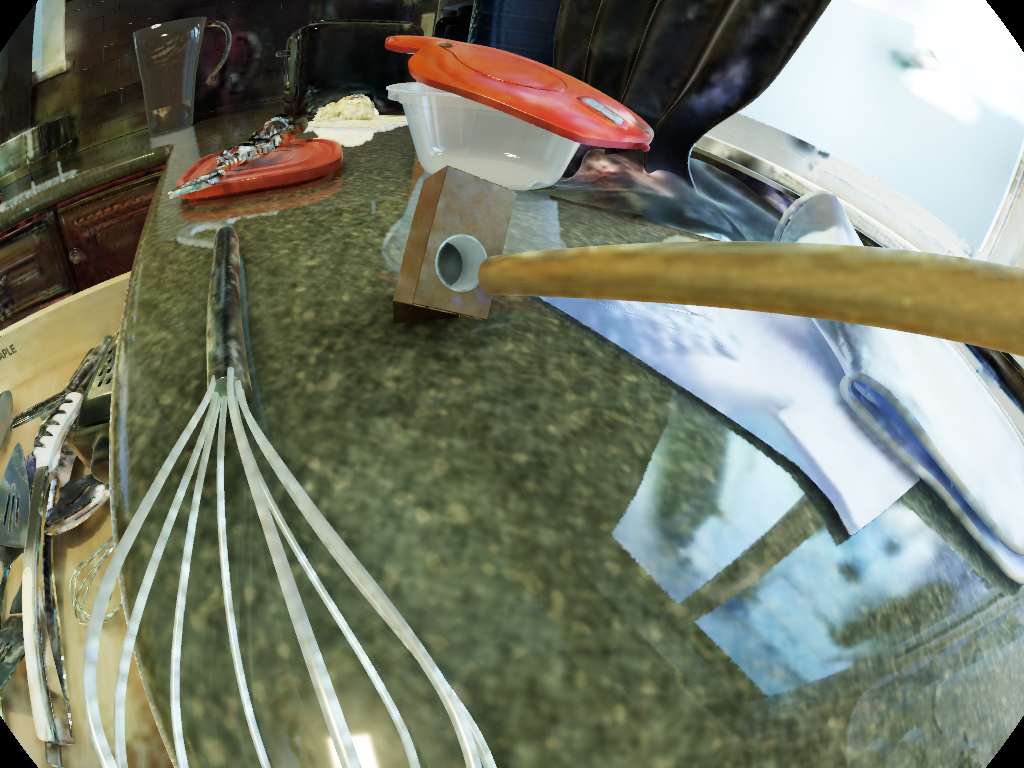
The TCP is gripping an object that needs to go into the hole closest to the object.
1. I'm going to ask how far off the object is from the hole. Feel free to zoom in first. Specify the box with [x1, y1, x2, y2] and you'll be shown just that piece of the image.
[370, 180, 590, 400]
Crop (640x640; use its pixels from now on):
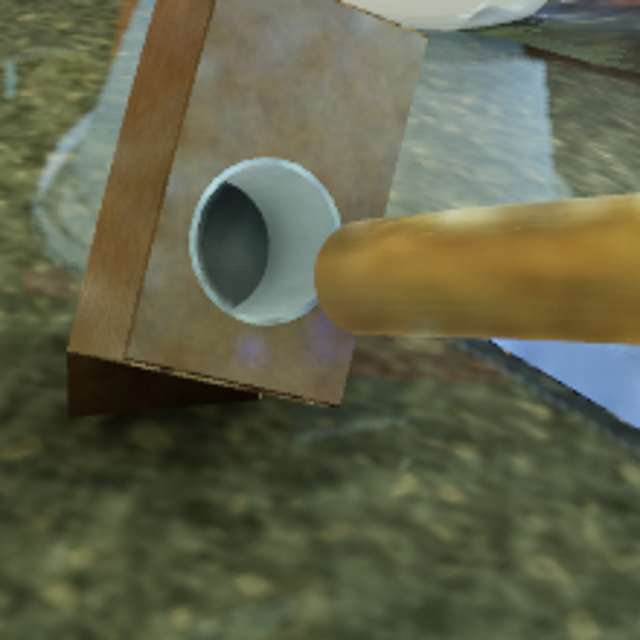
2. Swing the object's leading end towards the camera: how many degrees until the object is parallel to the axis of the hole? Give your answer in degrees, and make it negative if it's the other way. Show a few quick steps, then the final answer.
Leading end at (357,277)
30 mm back along its center line: (521,275)
If it were straight, that would be at (511,278)
The difference has a component of 10.4 px further from the camera
At about 8.65 px/mm, that's 10.4 / 8.65 = 1.2 mm
Its rear end leans asin(1.2 / 30) = 2° that way, so its leading end points nearer to the camera
Answer: -2
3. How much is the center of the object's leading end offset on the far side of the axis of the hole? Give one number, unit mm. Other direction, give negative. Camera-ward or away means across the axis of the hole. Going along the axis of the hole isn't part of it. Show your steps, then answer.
Leading end at (357,277), hole at (268,241)
Gap along the axis ≈ 11.2 mm
Pushed straight in, it lands at (314,278)
Its miss has a component of 44.3 px further from the camera
Scale that way ≈ 7.47 px/mm
Offset = 44.3 / 7.47 = 5.9 mm
Answer: 5.9
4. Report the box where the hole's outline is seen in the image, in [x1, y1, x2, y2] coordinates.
[196, 165, 336, 318]
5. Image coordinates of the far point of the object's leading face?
(405,275)
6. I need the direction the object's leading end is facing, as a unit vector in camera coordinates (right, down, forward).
[-0.55, -0.20, 0.81]
